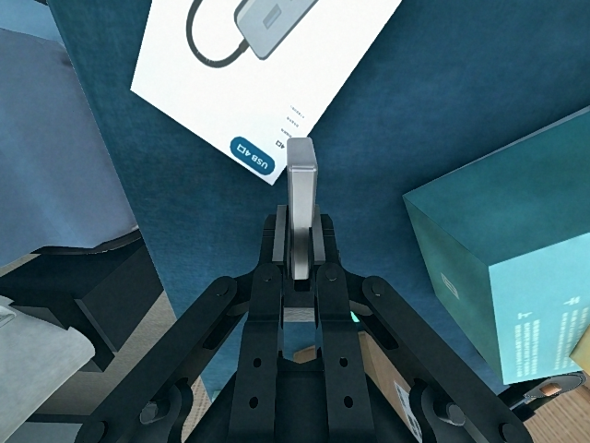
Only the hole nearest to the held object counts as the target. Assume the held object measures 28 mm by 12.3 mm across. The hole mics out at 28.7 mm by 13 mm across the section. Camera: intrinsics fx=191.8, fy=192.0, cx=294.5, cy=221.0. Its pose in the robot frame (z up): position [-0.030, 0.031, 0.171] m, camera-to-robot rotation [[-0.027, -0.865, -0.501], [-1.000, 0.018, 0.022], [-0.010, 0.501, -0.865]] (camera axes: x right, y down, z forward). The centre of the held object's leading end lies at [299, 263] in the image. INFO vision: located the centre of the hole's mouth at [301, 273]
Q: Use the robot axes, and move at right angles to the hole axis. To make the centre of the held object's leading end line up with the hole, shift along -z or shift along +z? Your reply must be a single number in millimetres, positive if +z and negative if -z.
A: 6
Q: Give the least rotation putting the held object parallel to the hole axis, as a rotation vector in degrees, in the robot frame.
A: [0, -1, 1]
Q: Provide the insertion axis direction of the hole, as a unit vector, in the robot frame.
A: [-0.95, 0.00, -0.31]
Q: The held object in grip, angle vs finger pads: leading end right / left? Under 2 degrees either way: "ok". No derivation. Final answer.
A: ok
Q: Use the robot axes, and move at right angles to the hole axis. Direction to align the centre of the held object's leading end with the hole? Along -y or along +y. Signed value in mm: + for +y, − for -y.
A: -2
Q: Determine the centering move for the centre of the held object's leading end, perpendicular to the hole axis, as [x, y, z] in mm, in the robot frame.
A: [-1.9, -1.8, 6.0]
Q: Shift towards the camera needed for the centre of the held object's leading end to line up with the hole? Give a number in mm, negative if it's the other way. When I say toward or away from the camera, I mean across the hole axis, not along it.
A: 6
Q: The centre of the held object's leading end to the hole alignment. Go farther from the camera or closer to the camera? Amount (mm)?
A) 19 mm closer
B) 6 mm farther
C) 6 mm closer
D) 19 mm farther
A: C
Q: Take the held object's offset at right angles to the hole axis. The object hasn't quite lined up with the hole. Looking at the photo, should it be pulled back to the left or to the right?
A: It should be pulled back to the right.
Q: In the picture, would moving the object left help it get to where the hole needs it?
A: No
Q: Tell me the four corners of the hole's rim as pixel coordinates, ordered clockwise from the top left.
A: [293, 257], [309, 257], [311, 291], [293, 291]
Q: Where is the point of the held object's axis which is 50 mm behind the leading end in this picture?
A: [300, 219]
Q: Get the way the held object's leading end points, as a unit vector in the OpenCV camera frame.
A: [0.01, 0.68, 0.73]
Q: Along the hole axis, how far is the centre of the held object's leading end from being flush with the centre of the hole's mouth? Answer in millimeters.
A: 3 mm
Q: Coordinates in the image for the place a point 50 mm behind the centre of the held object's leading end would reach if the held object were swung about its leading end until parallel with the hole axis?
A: [298, 221]
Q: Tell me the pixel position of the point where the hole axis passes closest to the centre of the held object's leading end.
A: [301, 271]
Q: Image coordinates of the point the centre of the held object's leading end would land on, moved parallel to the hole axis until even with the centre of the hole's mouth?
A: [299, 265]
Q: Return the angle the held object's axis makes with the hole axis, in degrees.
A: 1 degree
